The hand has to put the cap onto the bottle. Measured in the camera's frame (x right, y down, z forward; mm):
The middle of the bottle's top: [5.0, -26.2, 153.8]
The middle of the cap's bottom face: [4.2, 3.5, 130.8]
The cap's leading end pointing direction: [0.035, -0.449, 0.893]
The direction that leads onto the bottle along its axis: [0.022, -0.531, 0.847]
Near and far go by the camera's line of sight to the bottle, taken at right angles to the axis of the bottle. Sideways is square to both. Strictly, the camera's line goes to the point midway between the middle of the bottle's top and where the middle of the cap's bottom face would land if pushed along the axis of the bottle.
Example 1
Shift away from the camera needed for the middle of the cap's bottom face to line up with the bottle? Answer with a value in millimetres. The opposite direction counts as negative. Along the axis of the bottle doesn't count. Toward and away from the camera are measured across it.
-13.0

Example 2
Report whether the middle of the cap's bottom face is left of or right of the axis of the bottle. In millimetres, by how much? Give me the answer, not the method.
left, 0.4 mm

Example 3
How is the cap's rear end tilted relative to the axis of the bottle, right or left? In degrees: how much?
left, 1°

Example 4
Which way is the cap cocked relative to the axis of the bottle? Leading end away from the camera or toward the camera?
away
